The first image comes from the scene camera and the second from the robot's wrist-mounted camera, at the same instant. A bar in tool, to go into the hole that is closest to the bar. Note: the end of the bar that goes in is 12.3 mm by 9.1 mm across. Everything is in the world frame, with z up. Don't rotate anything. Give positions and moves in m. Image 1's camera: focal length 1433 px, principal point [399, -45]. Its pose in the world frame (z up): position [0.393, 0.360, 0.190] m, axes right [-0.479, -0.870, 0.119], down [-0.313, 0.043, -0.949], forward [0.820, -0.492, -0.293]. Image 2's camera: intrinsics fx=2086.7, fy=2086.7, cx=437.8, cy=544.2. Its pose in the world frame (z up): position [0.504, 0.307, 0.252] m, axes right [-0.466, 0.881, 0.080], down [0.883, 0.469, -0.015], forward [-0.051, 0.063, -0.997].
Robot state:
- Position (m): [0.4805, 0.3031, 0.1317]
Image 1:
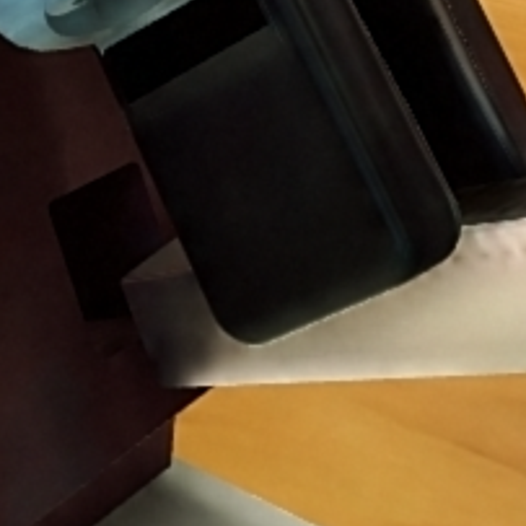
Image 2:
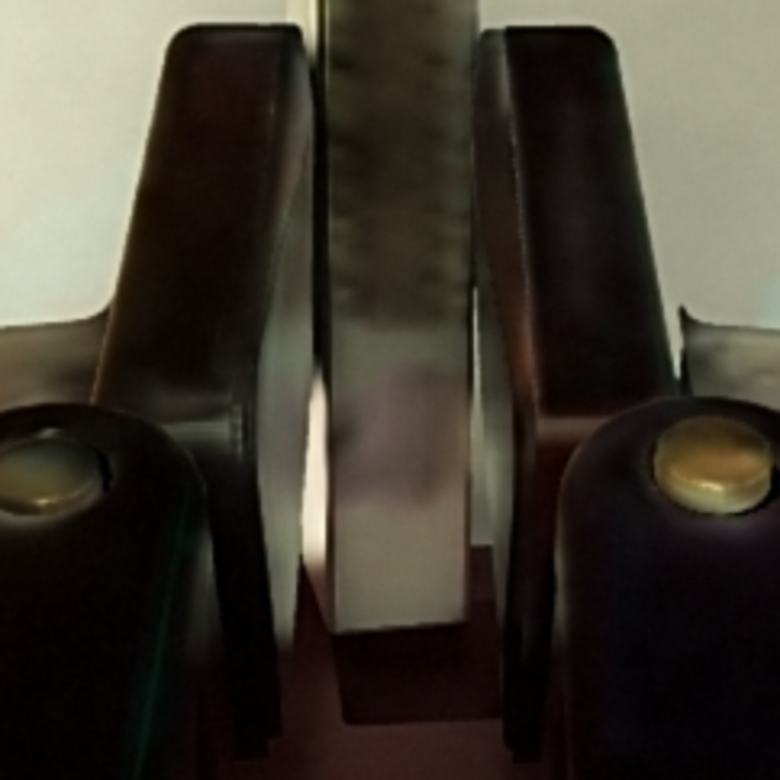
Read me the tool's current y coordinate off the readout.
0.3031
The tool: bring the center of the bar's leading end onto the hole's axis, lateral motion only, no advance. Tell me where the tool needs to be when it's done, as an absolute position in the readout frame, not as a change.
[0.4817, 0.3067, 0.1373]
